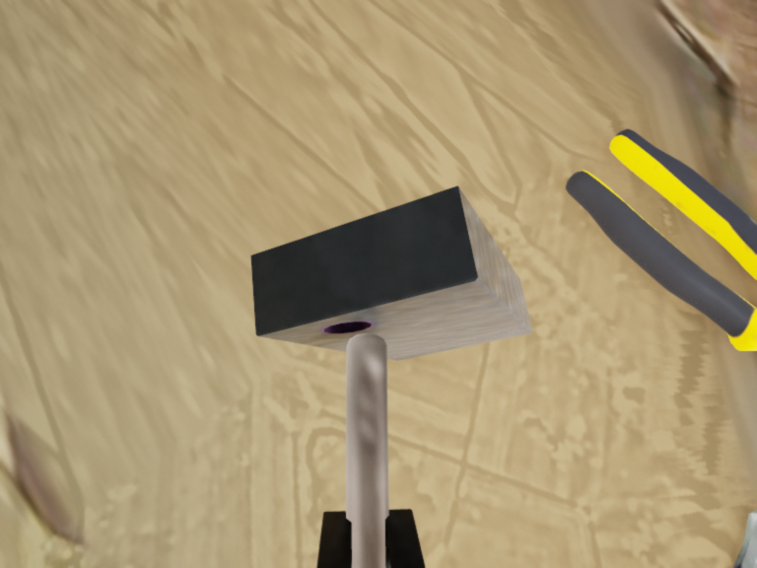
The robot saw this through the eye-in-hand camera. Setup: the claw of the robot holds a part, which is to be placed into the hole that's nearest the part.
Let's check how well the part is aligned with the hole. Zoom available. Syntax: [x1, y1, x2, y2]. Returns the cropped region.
[250, 280, 480, 510]
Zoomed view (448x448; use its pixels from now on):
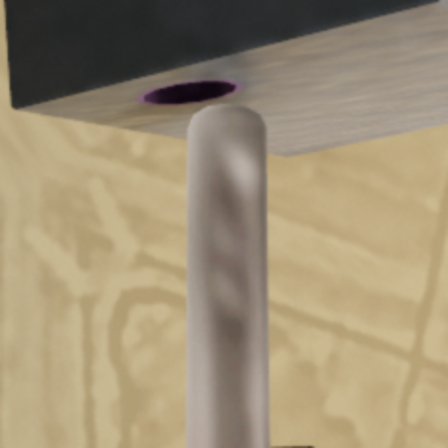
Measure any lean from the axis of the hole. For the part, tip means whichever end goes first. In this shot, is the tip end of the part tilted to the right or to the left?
It's tilted to the right.
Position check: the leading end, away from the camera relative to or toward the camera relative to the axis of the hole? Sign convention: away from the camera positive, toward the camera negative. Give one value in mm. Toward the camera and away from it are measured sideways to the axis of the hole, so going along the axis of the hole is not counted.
2
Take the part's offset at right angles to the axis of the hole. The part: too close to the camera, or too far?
Too far
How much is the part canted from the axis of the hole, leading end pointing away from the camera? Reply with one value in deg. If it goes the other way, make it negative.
-7
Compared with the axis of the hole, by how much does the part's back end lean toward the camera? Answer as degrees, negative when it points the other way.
-7
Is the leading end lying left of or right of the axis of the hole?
right
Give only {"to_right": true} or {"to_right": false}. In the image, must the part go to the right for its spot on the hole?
{"to_right": false}
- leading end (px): (225, 103)
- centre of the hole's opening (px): (190, 93)
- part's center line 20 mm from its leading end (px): (227, 237)
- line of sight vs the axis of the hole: 78°
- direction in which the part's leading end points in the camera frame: [-0.02, -0.98, 0.19]
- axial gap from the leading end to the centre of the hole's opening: 2 mm
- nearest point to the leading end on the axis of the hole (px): (191, 105)
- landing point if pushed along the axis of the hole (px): (224, 91)
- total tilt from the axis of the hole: 10°
